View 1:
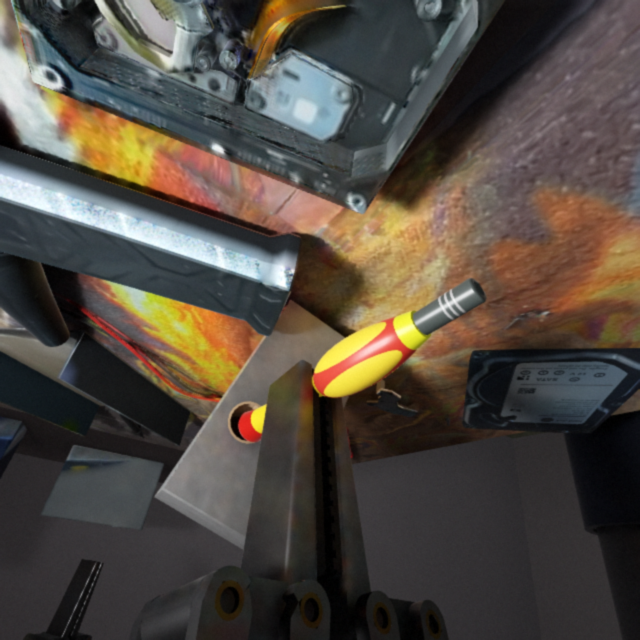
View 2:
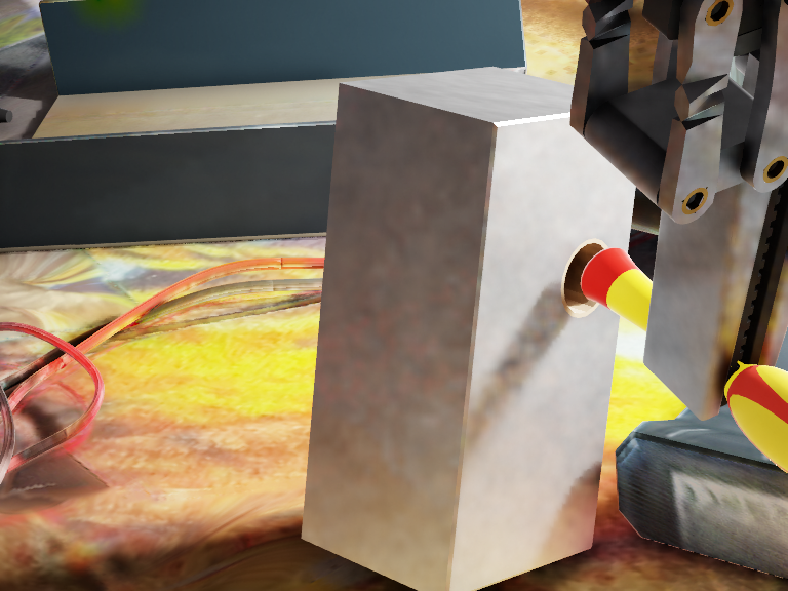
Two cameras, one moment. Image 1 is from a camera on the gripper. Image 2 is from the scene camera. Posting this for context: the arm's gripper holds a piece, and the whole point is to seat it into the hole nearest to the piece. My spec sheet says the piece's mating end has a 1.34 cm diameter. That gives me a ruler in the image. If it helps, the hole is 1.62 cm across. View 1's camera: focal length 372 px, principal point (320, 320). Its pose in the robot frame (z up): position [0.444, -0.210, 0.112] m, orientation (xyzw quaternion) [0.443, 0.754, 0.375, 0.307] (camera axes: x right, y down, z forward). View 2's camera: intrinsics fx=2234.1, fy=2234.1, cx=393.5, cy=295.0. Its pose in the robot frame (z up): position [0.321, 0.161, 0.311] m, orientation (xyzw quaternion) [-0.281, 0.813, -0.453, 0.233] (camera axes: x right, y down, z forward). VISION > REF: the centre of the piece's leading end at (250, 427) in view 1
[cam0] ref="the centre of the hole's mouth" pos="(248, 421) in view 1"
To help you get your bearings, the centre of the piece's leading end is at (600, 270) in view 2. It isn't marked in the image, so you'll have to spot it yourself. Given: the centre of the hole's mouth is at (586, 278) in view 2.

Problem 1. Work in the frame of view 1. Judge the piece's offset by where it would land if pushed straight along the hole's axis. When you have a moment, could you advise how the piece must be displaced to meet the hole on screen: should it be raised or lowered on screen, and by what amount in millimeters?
Raised, 3.5 mm
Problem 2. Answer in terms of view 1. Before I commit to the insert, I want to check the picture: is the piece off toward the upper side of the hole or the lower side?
It's off toward the lower side in the picture.
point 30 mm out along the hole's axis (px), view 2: (695, 311)
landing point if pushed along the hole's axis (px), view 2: (584, 265)
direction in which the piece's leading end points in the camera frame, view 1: [-0.64, 0.49, 0.59]
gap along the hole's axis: 4.5 mm
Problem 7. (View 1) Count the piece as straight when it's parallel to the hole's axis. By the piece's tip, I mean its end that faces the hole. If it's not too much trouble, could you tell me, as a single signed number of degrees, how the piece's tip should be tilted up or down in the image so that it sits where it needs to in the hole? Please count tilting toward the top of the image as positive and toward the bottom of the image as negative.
+8°
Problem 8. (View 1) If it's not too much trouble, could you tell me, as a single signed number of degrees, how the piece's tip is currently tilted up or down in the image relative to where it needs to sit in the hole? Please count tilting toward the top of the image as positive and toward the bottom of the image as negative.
-8°
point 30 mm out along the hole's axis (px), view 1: (269, 404)
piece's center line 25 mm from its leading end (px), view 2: (672, 327)
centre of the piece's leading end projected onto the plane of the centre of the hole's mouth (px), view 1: (247, 429)
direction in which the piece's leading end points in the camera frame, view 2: [-0.56, -0.50, 0.66]
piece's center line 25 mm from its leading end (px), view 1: (284, 407)
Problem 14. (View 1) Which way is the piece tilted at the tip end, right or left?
Left
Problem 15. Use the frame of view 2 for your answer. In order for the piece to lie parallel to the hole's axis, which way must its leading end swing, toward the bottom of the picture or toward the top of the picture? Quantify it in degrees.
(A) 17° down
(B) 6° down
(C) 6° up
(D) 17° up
A
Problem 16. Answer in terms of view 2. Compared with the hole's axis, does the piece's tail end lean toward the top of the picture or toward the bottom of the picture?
down
